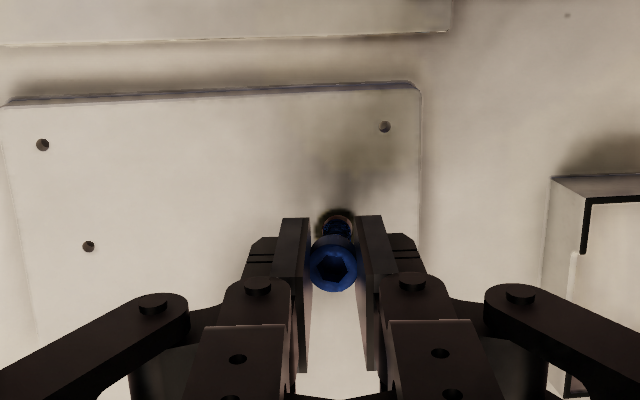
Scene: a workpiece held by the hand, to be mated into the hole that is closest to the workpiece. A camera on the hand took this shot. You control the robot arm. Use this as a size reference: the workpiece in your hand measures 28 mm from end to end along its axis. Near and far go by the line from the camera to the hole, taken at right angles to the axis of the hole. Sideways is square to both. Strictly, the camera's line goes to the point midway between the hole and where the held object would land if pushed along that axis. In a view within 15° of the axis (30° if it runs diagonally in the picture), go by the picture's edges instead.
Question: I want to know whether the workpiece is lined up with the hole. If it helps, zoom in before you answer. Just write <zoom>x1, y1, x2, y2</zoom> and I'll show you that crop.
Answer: <zoom>300, 200, 400, 300</zoom>
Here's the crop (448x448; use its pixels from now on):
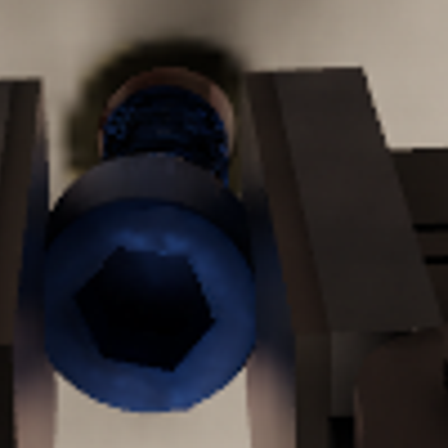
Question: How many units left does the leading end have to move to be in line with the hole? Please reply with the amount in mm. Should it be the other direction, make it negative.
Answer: -0.3
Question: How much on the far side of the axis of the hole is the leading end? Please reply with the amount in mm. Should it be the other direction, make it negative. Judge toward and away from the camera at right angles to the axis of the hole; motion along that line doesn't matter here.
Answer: -0.2
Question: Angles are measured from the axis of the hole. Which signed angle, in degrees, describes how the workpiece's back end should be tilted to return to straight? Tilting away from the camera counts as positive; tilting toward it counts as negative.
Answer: +6°
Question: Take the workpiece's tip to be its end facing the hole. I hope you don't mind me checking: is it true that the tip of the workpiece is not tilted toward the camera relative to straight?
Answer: Yes
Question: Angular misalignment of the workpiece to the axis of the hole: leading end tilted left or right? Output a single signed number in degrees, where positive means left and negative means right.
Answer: -9
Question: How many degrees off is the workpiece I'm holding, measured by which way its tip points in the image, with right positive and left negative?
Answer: 9°
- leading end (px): (165, 141)
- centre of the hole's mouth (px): (168, 136)
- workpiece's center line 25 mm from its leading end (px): (148, 286)
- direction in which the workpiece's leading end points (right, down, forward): [0.06, -0.27, 0.96]
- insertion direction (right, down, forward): [-0.12, -0.31, 0.94]
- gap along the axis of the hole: 1.0 mm
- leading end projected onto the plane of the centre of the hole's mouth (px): (163, 135)
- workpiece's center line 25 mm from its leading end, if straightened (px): (232, 303)
